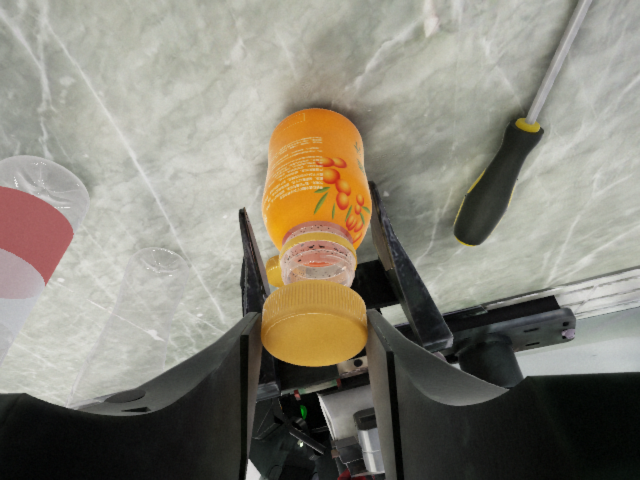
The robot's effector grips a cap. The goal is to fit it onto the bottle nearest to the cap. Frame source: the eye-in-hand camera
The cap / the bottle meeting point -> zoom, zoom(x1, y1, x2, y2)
zoom(120, 130, 420, 430)
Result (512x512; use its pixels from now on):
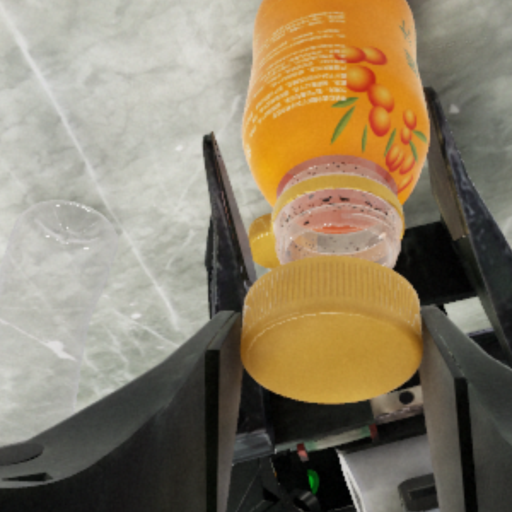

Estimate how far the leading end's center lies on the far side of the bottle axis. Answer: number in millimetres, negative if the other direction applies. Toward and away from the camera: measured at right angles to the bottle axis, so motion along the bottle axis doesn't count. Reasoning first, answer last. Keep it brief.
Leading end at [331, 311], bottle at [338, 259]
Gap along the axis ≈ 30.7 mm
Pushed straight on, it lands at [330, 209]
Its miss has a component of 49.9 px to the near side
Scale that way ≈ 2.18 px/mm
Offset = 49.9 / 2.18 = 22.9 mm
Final answer: -22.9

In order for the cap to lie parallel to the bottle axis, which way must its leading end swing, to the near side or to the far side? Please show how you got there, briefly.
If it were straight, the cap would be seen about 60° from end-on
It's seen about 55° from end-on
Its back end leans 60 - 55 = 5° to the near side, so its leading end points to the far side
Final answer: Near side

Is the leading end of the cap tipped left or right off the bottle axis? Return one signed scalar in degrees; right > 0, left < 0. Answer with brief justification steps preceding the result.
Leading end at [331, 311]
10 mm back along its center line: [331, 350]
If it were straight, that would be at [332, 352]
The difference has a component of 0.4 px left
At about 4.56 px/mm, that's 0.4 / 4.56 = 0.1 mm
Its back end leans asin(0.1 / 10) = 1° that way, so its leading end points right
Final answer: 1
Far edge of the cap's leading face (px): [333, 358]
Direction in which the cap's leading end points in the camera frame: [-0.01, -0.69, 0.72]
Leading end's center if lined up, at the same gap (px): [340, 357]
